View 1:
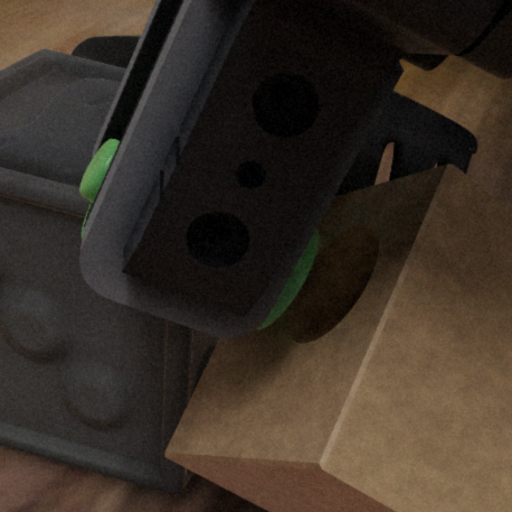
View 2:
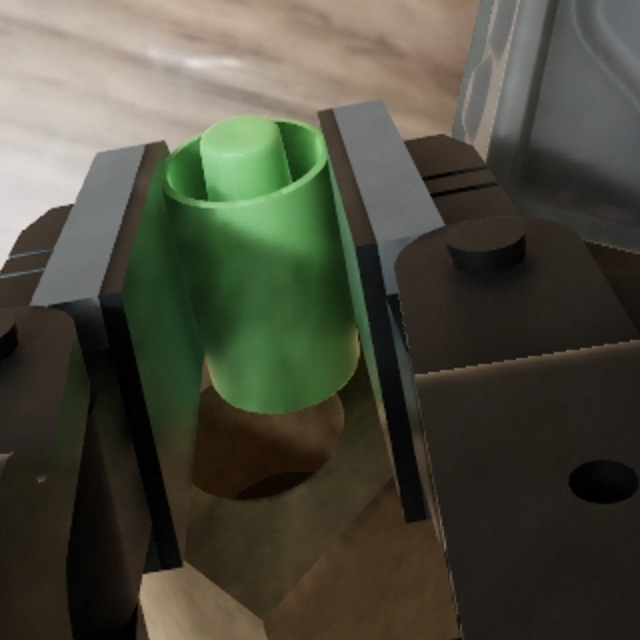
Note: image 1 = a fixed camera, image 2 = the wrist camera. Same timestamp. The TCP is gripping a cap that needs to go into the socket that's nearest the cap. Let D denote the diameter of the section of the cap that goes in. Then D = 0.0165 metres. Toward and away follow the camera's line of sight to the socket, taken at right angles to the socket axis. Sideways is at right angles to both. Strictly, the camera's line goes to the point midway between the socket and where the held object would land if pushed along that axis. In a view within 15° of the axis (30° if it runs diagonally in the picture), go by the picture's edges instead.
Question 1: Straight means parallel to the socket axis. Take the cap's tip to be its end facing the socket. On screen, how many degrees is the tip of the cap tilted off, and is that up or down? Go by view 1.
3°, up

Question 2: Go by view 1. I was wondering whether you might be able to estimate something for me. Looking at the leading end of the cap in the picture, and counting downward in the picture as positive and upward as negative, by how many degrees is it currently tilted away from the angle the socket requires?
-3°

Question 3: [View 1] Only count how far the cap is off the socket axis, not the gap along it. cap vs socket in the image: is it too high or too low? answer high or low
low

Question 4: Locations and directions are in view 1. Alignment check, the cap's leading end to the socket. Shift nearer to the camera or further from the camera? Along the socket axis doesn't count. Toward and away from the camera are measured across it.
Nearer

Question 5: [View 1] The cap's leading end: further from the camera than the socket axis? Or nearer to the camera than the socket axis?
Further

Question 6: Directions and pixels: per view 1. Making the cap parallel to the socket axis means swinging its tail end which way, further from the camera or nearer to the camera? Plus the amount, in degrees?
Nearer, 3°
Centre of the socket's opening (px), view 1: [331, 283]
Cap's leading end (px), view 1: [283, 276]
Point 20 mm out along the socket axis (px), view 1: [203, 194]
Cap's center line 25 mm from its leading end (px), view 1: [109, 173]
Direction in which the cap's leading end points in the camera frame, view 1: [0.76, 0.44, 0.48]
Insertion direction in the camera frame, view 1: [0.70, 0.47, 0.53]
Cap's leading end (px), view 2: [285, 361]
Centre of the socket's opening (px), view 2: [258, 427]
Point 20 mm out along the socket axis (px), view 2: [216, 272]
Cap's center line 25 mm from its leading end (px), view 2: [242, 150]
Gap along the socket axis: 0.4 cm
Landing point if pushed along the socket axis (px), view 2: [292, 388]
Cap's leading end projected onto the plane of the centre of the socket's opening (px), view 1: [305, 291]
